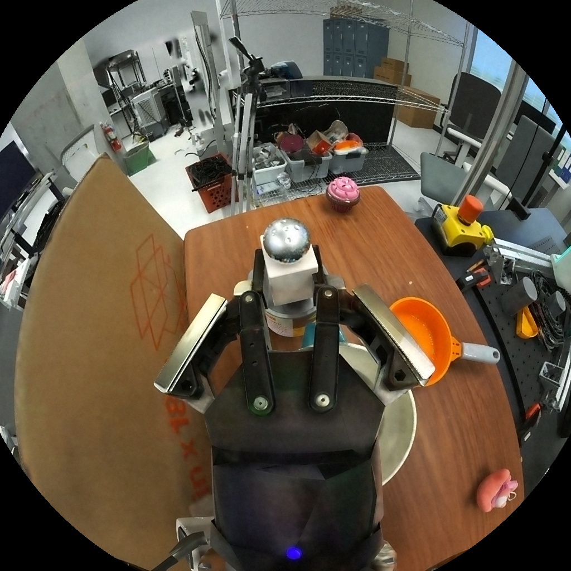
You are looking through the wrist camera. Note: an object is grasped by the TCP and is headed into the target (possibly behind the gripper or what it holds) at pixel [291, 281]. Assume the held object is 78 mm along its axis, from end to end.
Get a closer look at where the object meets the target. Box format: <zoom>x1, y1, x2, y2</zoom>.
<zoom>220, 150, 450, 380</zoom>
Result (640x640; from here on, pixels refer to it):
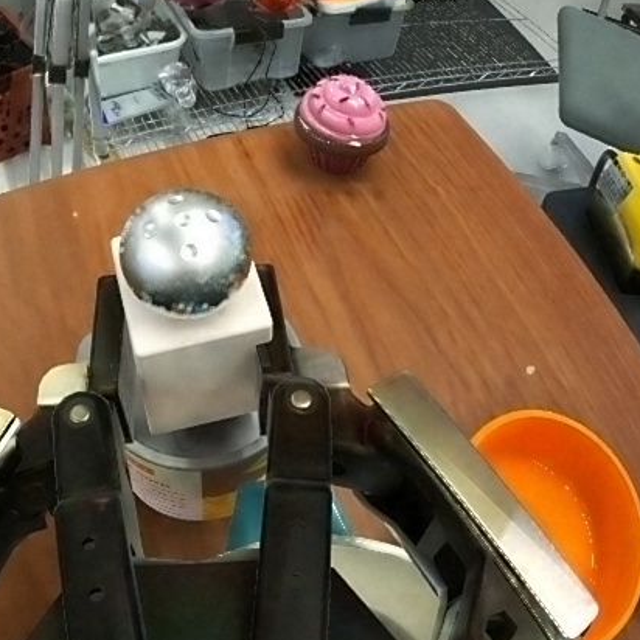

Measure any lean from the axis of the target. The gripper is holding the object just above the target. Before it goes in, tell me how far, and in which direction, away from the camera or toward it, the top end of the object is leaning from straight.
11 degrees, toward the camera

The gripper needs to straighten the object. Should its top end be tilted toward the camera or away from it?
away

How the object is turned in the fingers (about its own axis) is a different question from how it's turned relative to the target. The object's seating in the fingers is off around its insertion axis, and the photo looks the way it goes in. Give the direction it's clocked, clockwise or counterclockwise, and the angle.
counterclockwise, 10°

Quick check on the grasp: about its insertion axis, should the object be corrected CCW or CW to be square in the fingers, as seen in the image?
CW

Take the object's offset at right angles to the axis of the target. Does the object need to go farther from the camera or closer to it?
Farther from the camera, by 2.7 mm.

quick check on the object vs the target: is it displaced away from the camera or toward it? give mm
toward the camera, 2.7 mm

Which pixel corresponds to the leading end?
(196, 367)

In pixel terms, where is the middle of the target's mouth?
(197, 366)

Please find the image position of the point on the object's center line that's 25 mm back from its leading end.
(193, 334)

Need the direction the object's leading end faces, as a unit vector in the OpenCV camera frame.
[0.06, 0.31, 0.95]

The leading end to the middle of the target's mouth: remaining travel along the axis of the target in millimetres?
4.2 mm

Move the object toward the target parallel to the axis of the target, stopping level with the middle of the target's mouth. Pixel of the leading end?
(197, 374)

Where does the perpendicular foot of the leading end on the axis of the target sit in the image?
(196, 359)

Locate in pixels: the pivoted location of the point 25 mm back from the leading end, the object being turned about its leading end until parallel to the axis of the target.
(193, 318)
